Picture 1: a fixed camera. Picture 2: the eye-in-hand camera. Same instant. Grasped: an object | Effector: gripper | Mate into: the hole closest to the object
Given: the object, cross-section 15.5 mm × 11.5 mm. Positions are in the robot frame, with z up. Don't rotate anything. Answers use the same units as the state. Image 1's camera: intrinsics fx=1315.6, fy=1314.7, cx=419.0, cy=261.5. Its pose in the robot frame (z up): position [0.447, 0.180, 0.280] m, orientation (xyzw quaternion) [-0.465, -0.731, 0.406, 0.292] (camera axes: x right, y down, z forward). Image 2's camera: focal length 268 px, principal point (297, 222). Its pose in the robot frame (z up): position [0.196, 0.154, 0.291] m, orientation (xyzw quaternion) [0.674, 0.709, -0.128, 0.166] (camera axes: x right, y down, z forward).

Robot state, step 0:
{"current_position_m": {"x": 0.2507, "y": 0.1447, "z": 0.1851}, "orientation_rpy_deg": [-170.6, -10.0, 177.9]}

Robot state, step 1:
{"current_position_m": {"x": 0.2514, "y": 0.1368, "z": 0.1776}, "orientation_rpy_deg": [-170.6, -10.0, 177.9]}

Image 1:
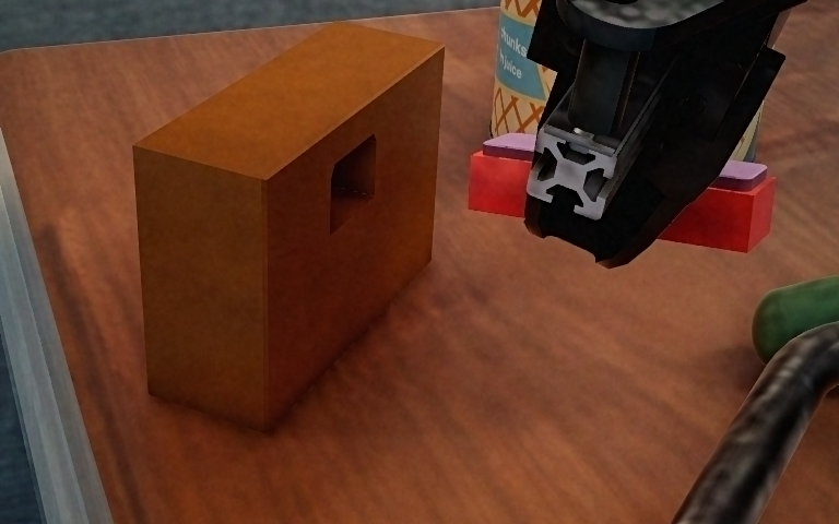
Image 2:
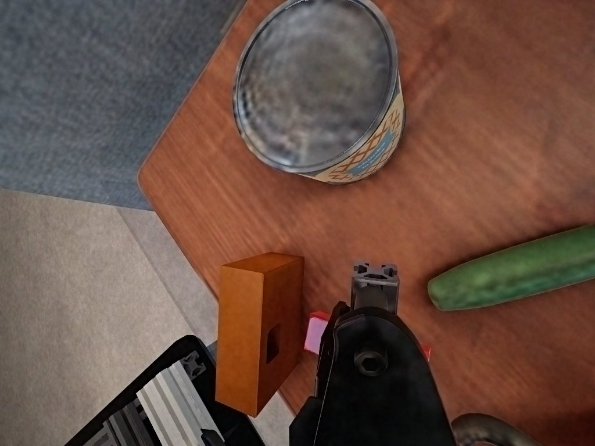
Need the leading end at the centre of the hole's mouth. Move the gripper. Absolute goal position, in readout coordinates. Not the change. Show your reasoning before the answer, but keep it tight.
Now at {"x": 0.2514, "y": 0.1368, "z": 0.1776}
Move by {"x": 0.0122, "y": -0.0199, "z": -0.0022}
x: 0.2514 + 0.0122 = 0.2636
y: 0.1368 - 0.0199 = 0.1169
z: 0.1776 - 0.0022 = 0.1754
Final answer: {"x": 0.2636, "y": 0.1169, "z": 0.1754}

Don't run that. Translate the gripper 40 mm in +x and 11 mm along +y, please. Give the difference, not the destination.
{"x": 0.0400, "y": 0.0110, "z": 0.0000}

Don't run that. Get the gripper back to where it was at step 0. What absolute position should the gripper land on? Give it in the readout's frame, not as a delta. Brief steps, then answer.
Now at {"x": 0.2514, "y": 0.1368, "z": 0.1776}
Move by {"x": -0.0007, "y": 0.0079, "z": 0.0075}
x: 0.2514 - 0.0007 = 0.2507
y: 0.1368 + 0.0079 = 0.1447
z: 0.1776 + 0.0075 = 0.1851
Final answer: {"x": 0.2507, "y": 0.1447, "z": 0.1851}
